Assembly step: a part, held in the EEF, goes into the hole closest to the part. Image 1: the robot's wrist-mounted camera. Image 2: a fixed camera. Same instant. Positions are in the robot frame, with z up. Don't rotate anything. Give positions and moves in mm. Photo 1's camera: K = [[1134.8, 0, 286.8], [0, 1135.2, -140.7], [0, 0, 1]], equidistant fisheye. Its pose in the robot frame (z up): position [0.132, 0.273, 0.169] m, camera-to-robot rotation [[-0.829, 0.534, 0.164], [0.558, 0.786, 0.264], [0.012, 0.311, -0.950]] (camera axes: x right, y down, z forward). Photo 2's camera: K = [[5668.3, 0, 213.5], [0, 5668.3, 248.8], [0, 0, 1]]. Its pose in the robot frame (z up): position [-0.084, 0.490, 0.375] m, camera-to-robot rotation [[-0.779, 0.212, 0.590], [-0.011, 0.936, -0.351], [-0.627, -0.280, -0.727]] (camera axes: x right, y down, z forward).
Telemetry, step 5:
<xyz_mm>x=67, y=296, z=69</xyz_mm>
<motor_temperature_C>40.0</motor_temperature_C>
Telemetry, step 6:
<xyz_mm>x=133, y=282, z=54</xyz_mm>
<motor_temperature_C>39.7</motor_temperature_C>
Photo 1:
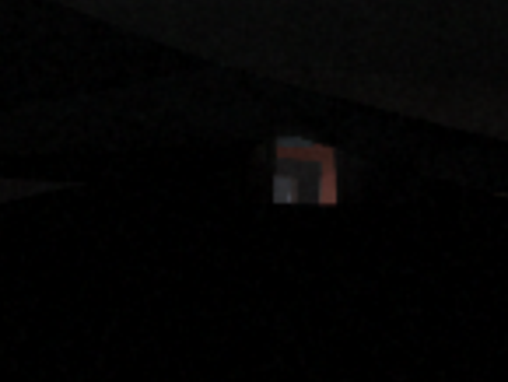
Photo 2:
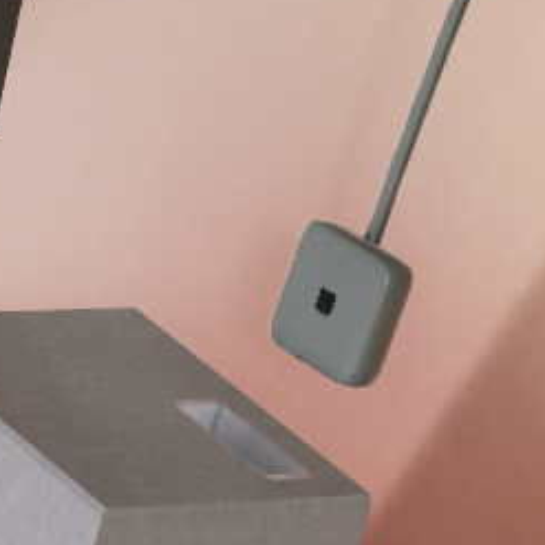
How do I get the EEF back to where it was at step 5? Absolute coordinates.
x=67, y=296, z=69
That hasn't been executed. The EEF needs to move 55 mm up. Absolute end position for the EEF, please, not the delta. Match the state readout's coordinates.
x=133, y=282, z=109
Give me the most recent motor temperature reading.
39.7 C
